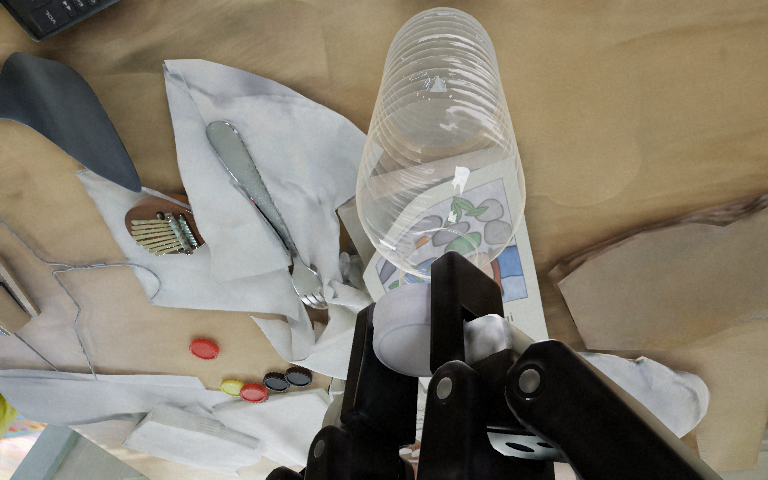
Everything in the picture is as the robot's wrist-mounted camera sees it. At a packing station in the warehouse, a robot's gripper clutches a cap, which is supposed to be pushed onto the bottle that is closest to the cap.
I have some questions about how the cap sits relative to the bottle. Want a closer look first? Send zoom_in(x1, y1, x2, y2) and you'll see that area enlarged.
zoom_in(320, 180, 520, 380)
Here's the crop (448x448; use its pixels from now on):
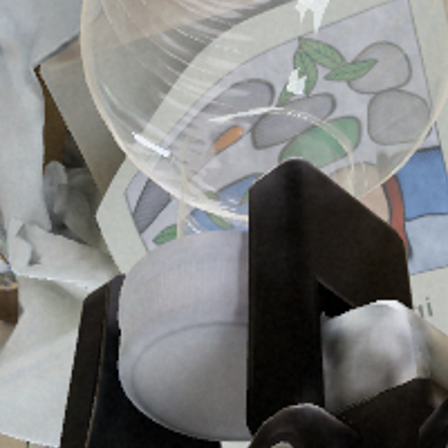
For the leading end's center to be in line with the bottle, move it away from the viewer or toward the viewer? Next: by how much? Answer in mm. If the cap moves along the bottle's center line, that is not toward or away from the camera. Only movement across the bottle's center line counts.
2.7 mm toward
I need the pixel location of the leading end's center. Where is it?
(230, 305)
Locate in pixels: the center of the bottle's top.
(266, 190)
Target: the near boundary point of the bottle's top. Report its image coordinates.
(269, 113)
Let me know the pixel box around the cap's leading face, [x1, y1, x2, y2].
[120, 229, 343, 372]
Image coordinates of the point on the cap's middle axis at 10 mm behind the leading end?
(229, 370)
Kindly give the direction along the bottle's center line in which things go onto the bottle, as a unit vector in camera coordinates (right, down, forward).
[0.10, -0.65, 0.75]
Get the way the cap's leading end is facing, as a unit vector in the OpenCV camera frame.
[0.08, -0.66, 0.75]
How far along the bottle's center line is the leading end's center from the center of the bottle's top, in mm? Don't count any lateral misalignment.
18.7 mm
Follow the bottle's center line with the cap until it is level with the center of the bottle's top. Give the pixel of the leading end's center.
(234, 203)
